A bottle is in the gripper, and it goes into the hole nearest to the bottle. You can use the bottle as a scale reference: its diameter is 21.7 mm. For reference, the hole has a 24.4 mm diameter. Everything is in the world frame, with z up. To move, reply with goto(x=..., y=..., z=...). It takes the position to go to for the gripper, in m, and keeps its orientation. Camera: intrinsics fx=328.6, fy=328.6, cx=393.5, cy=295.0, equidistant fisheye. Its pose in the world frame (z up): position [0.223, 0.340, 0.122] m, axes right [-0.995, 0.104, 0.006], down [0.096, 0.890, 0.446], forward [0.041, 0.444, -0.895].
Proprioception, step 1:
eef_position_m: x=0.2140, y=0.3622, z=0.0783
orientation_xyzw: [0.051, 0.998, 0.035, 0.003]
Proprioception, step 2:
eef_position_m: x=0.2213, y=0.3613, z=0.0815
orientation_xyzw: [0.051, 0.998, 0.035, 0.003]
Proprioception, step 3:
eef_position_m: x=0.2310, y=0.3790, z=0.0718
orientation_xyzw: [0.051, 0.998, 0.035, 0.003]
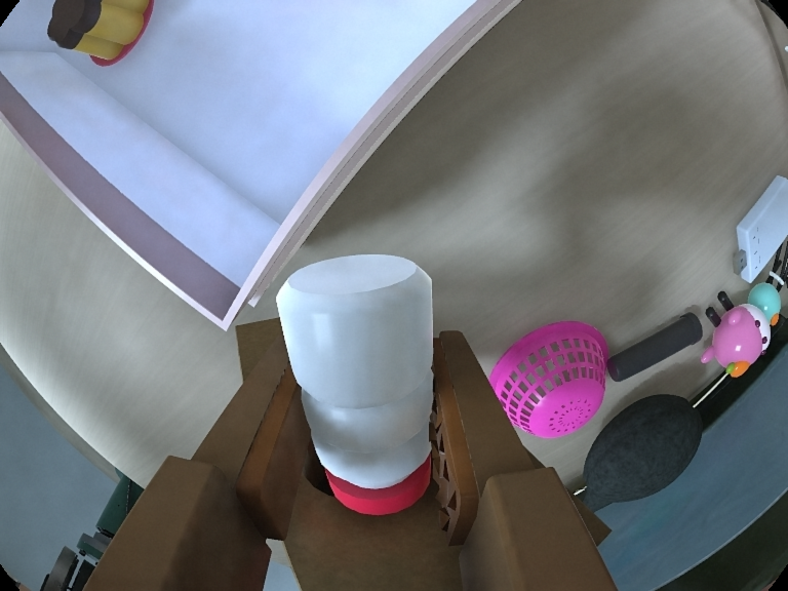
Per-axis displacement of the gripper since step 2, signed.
x=0.0097, y=0.0177, z=-0.0097
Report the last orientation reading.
[0.051, 0.998, 0.035, 0.003]
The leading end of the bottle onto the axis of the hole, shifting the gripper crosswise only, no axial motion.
goto(x=0.2379, y=0.3780, z=0.0634)
